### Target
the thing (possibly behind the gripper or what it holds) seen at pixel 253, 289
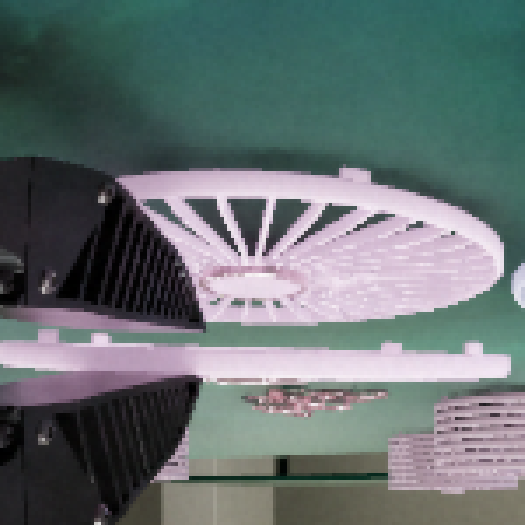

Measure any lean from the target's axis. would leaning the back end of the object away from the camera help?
no
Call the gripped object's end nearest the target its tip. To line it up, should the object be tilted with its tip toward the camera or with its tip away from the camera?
Tilt it 9.7° with its tip away from the camera.
